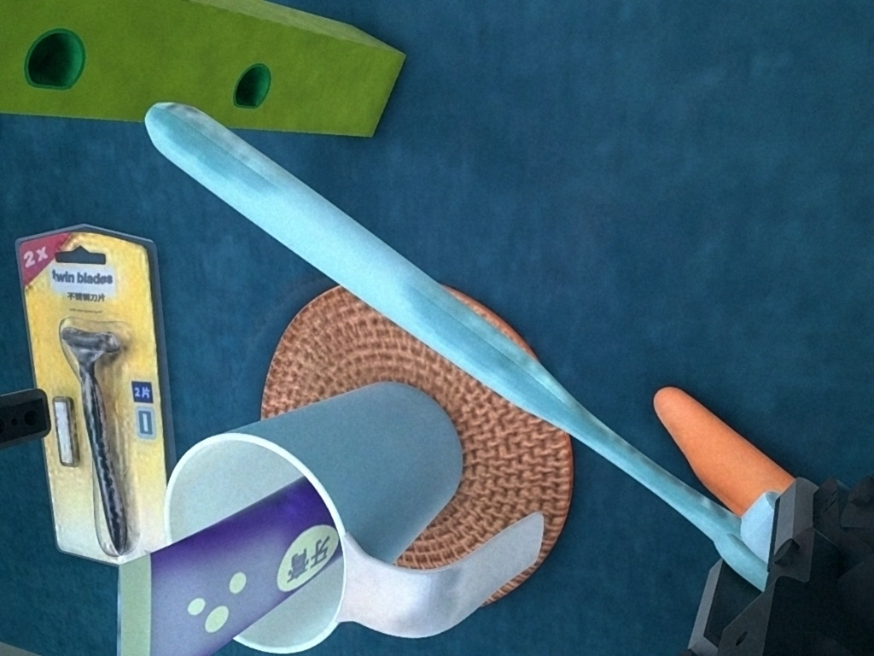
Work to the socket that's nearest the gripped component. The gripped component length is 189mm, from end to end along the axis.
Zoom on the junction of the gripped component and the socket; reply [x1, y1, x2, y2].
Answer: [0, 0, 450, 450]
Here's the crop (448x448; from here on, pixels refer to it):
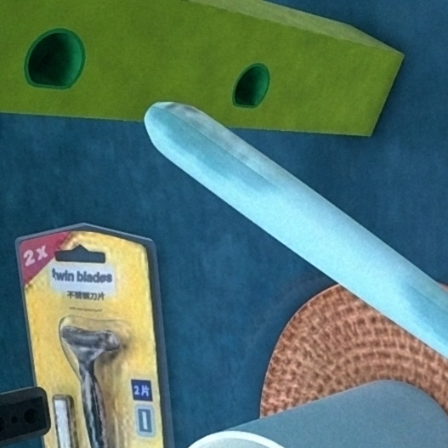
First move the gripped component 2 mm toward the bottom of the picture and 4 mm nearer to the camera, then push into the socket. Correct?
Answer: Not yet. Swing the gripped component's back end 3 degrees toward the top of the picture and 10 degrees nearer to the camera, pivoting on its leading end. Then make that move, and guide it straight in.
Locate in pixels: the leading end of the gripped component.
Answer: [154, 114]
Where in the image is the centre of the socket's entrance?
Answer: [55, 62]
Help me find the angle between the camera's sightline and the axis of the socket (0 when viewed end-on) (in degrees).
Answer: 44
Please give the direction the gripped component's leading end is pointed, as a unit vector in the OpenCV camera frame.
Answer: [-0.80, -0.58, 0.13]
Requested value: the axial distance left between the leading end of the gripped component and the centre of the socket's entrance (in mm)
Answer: 30
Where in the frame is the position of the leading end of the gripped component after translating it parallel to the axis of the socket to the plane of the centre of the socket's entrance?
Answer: [72, 61]
